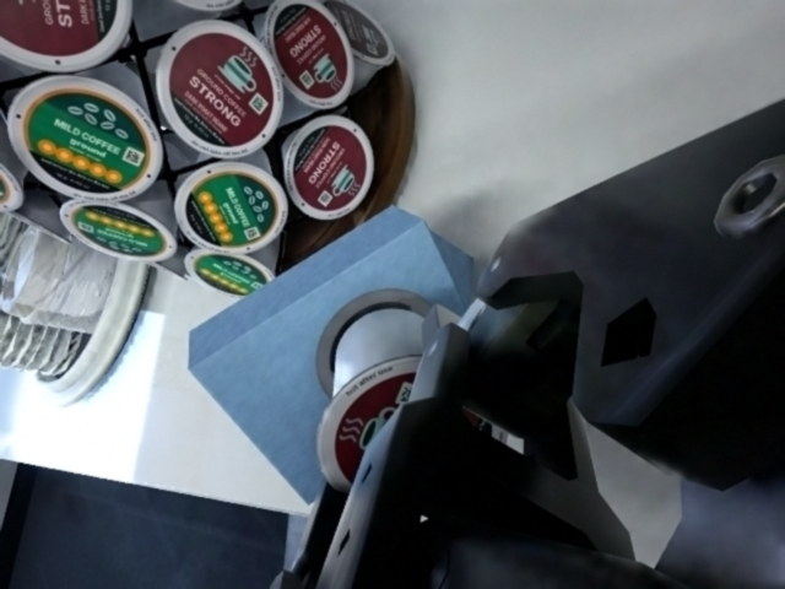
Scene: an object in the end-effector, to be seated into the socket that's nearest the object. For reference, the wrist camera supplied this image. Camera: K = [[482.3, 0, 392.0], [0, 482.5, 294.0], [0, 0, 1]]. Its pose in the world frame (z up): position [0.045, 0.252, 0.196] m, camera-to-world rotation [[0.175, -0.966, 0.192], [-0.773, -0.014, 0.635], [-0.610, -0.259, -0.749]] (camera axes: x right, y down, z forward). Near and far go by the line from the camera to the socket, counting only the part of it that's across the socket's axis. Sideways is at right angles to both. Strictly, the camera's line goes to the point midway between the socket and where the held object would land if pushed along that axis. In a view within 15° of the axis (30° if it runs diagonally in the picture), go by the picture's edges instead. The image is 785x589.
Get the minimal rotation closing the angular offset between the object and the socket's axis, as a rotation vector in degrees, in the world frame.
[9, -1, 8]
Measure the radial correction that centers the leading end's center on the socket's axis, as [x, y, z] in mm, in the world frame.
[-2.4, 0.3, -2.2]
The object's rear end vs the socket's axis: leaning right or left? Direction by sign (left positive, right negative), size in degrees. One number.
11
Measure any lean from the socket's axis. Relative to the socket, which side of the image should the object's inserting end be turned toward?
Left
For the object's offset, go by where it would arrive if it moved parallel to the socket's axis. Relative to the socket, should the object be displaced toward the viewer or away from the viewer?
Away from the viewer
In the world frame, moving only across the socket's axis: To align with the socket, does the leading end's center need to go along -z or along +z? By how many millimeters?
2.2 mm -z
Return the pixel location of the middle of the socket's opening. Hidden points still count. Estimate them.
[384, 354]
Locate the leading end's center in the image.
[389, 355]
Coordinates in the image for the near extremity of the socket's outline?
[352, 315]
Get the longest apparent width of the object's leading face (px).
105
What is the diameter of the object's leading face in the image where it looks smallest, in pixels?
92
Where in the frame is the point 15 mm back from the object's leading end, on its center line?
[396, 379]
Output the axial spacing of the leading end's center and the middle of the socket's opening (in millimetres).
7.1
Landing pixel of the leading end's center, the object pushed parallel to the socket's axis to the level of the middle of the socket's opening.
[382, 346]
